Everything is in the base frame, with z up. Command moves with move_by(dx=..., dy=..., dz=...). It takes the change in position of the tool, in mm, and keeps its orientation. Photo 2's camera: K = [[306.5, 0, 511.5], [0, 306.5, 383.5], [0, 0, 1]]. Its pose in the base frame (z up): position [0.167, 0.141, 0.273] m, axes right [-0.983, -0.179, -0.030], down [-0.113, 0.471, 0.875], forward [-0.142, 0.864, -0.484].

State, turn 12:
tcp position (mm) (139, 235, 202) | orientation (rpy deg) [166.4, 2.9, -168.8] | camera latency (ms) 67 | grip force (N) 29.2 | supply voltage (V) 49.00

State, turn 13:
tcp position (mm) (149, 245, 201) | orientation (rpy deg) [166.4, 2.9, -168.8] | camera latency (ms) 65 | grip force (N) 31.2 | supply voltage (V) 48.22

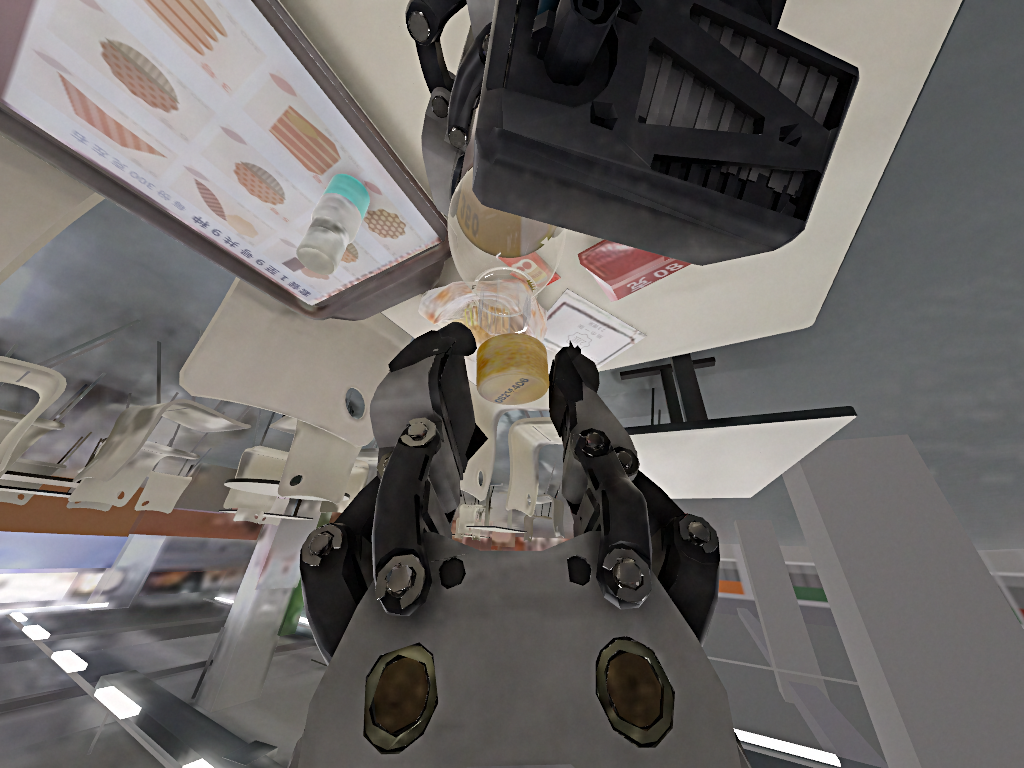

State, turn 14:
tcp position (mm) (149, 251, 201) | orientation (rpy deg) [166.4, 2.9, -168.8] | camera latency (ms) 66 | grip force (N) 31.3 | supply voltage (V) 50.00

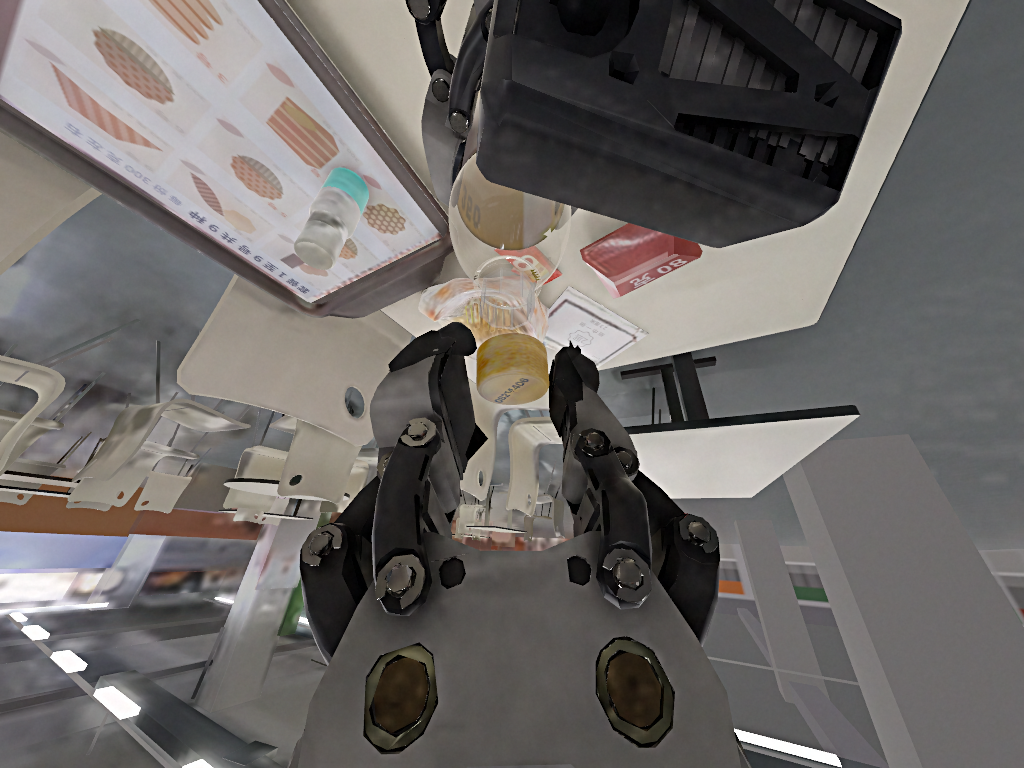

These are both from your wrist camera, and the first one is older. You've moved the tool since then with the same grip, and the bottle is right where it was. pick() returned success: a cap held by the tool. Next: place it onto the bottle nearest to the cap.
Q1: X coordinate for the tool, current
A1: 149 mm
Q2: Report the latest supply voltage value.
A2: 50.00 V
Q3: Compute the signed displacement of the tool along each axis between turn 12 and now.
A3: (10, 16, -1)
